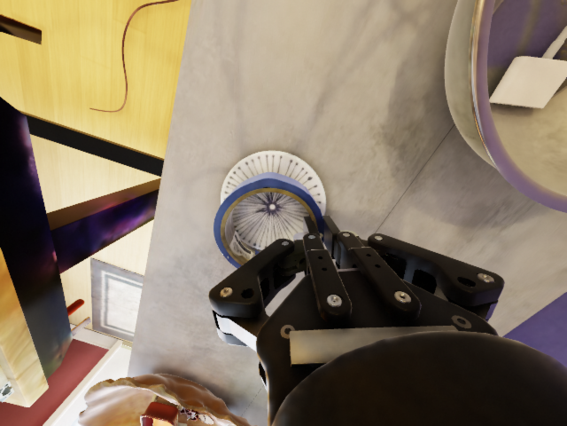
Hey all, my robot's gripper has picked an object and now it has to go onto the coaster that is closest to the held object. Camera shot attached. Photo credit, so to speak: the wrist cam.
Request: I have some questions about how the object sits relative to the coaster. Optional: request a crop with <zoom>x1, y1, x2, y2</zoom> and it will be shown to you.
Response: <zoom>180, 80, 400, 300</zoom>
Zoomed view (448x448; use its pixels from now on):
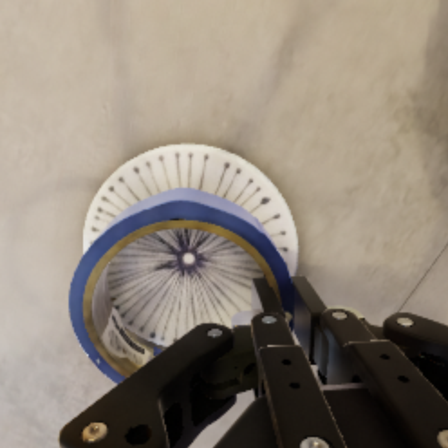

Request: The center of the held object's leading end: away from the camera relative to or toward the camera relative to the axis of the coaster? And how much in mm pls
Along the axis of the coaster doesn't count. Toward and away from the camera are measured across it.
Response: Away, 12.0 mm

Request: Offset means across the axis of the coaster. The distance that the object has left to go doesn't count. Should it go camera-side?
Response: Yes.

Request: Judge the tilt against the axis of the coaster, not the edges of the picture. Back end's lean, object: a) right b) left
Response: a
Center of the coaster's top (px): (188, 259)
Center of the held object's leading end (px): (186, 287)
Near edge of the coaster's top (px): (224, 152)
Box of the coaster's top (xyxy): [82, 146, 298, 351]
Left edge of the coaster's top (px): (83, 224)
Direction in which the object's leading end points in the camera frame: [-0.03, -0.39, 0.92]
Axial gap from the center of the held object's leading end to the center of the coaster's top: 5.1 mm
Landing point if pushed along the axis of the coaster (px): (187, 283)
